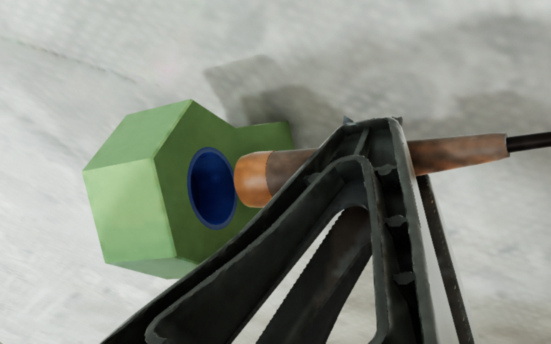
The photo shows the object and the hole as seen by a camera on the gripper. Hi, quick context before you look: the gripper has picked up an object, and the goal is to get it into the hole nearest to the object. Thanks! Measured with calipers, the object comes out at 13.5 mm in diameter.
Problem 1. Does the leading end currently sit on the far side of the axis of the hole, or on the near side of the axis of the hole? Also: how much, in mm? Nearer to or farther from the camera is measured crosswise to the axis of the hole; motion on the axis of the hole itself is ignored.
far side, 1.8 mm
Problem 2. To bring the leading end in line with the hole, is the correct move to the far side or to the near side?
near side
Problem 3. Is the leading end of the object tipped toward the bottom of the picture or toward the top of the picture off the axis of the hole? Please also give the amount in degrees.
up, 0.7°
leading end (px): [242, 182]
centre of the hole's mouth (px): [213, 188]
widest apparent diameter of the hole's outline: 74 px
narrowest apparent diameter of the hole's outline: 43 px
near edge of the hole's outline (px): [191, 191]
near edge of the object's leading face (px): [229, 184]
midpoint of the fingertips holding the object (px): [384, 150]
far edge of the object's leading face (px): [255, 180]
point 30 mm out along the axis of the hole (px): [321, 171]
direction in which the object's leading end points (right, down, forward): [-0.86, 0.12, 0.50]
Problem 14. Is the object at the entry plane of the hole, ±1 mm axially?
no
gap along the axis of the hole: 7.6 mm
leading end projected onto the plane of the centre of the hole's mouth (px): [217, 185]
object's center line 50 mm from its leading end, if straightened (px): [445, 150]
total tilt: 0.7°
